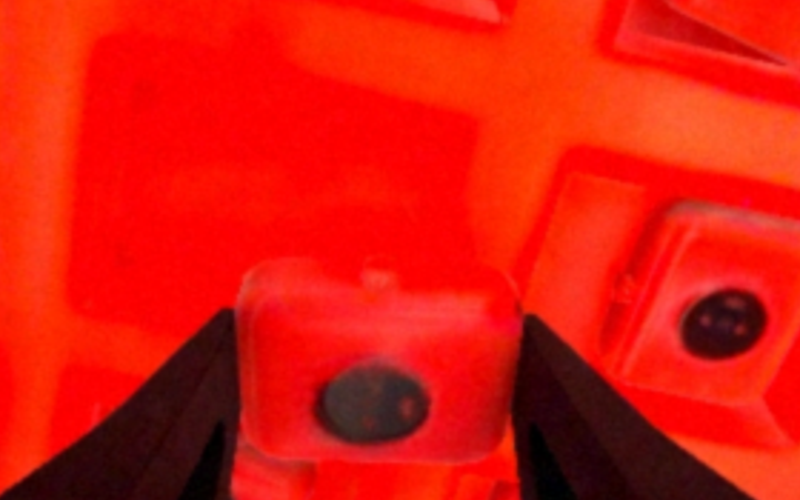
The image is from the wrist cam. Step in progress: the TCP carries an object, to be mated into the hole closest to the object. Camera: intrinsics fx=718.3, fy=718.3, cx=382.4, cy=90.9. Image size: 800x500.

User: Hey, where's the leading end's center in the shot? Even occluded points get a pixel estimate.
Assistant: (377, 344)
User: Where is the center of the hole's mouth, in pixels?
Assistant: (267, 232)
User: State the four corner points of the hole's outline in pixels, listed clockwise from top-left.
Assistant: (104, 67), (474, 147), (406, 372), (81, 308)
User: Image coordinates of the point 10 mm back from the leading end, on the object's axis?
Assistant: (376, 397)
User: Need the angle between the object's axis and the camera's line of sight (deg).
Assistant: 44.5°
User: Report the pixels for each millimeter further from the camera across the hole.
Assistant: 4.9
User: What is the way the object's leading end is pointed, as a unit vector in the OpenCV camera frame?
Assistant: [0.00, -0.42, 0.91]
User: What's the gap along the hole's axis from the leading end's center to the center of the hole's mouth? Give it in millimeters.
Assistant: 18.2 mm
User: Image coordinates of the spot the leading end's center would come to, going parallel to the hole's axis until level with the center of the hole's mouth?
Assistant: (380, 275)
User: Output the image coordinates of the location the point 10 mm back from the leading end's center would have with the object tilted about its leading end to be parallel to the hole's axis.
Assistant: (375, 392)
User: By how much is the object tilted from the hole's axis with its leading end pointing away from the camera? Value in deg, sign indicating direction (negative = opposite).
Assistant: -4.3
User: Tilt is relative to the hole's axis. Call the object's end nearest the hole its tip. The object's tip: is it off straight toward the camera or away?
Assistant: Toward, by 4.3°.
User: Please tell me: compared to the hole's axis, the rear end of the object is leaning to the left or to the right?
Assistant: Right
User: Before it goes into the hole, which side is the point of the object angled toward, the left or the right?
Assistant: It's angled toward the left.
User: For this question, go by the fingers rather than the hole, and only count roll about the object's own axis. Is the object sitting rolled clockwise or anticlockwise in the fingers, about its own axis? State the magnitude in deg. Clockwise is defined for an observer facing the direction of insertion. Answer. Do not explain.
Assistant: Clockwise, 0.6°
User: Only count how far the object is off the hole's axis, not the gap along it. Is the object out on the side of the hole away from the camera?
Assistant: Yes
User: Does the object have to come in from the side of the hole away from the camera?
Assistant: Yes
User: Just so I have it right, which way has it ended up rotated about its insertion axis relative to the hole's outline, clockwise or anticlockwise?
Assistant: Anticlockwise
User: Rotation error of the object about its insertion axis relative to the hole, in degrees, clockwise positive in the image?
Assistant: -10.5
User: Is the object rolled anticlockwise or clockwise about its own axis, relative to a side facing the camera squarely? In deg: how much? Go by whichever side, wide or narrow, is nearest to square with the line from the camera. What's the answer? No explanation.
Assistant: Clockwise, 1.7°
